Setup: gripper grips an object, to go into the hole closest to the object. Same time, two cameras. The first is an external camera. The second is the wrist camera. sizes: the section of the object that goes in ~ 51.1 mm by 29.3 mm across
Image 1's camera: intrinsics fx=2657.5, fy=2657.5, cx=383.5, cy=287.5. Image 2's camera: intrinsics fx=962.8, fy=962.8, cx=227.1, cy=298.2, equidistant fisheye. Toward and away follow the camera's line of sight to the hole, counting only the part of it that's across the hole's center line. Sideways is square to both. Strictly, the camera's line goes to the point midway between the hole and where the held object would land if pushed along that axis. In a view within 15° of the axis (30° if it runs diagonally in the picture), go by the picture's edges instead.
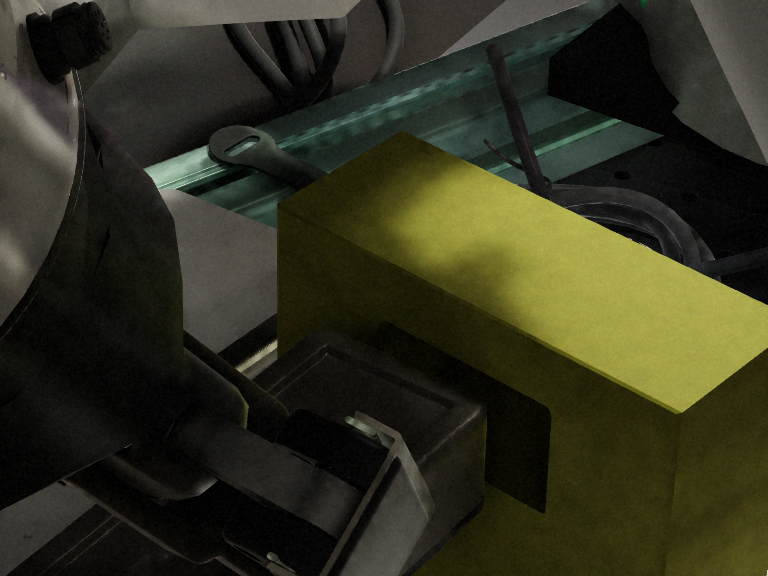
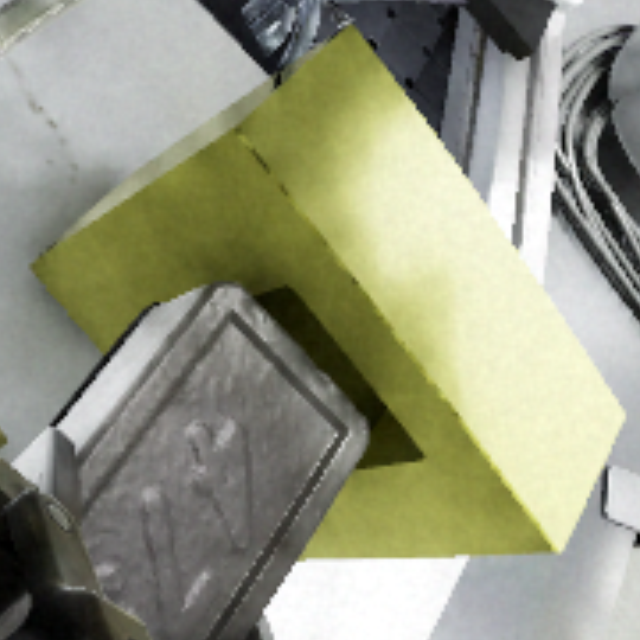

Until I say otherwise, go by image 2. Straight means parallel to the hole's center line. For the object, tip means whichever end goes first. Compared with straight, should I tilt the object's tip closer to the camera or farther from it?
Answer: Farther from the camera.
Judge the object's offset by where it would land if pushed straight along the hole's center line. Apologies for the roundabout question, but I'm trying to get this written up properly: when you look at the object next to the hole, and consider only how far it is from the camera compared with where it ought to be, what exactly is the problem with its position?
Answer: It's too close to the camera
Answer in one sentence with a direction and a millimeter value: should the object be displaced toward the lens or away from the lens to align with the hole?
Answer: It should be displaced 2.4 mm away from the lens.
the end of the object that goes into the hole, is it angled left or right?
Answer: left
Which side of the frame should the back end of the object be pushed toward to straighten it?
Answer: Left
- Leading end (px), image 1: (407,407)
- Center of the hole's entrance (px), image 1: (459,414)
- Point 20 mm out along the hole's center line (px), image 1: (402,454)
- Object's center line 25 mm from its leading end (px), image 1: (342,463)
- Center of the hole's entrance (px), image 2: (317,385)
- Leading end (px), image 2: (267,356)
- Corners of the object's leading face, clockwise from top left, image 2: (165,299), (235,269), (374,416), (295,429)
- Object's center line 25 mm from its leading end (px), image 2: (207,443)
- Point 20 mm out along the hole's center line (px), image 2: (268,448)
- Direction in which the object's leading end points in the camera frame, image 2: [0.52, -0.69, 0.51]
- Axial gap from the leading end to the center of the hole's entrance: 3.8 mm
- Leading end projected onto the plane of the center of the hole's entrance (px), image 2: (277,345)
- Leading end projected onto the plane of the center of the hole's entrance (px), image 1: (418,399)
